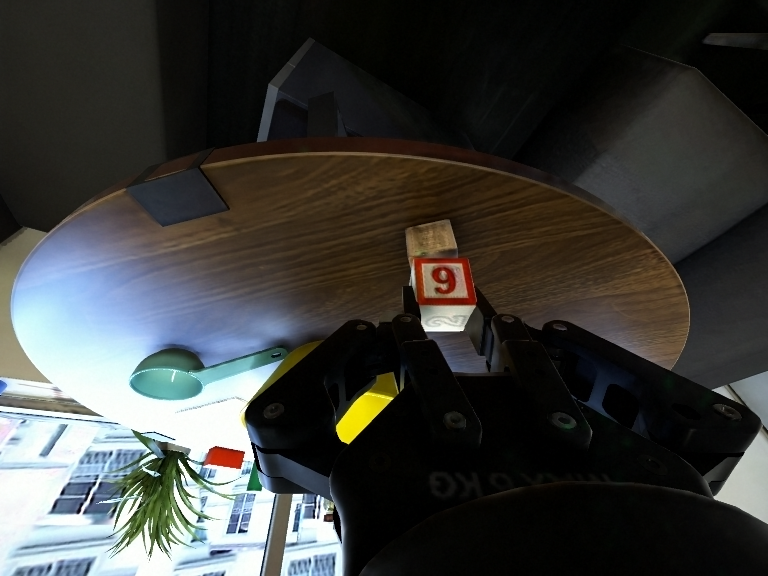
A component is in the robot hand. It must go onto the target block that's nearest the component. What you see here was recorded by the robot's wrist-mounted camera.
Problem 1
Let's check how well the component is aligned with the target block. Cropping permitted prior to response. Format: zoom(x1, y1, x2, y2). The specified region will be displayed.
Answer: zoom(370, 200, 520, 350)
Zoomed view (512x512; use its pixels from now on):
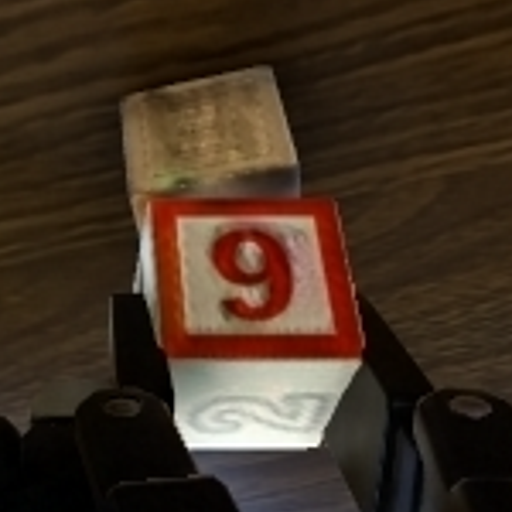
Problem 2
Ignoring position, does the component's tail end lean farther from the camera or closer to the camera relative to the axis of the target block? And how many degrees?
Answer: Farther, 9°
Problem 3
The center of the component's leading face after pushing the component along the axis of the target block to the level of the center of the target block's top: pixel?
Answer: [221, 222]
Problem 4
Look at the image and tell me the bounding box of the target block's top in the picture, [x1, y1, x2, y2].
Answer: [126, 162, 311, 306]
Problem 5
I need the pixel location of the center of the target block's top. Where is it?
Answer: [223, 239]
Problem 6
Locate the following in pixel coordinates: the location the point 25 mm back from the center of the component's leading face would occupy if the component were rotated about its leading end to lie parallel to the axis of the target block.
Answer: [247, 368]
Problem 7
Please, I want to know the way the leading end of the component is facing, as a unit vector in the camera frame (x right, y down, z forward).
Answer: [0.00, -0.84, 0.54]
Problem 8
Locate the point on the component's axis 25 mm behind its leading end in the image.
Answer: [241, 382]
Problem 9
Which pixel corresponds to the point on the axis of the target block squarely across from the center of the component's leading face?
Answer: [228, 268]
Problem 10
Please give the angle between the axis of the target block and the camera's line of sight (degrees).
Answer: 46°
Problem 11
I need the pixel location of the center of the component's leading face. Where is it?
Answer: [226, 251]
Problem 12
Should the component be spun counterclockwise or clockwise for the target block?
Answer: Counterclockwise
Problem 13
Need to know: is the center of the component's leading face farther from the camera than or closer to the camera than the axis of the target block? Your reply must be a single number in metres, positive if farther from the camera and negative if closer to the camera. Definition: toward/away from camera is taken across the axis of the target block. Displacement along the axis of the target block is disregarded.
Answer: -0.0042
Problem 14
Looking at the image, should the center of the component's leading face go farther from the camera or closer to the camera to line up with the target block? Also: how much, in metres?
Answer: Farther, 0.0042 m
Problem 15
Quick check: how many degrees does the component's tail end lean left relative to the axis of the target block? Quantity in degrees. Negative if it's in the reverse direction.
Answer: 3
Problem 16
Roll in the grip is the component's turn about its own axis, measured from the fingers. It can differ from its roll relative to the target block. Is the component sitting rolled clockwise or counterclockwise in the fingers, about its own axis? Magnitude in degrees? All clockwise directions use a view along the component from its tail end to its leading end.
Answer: Clockwise, 1°
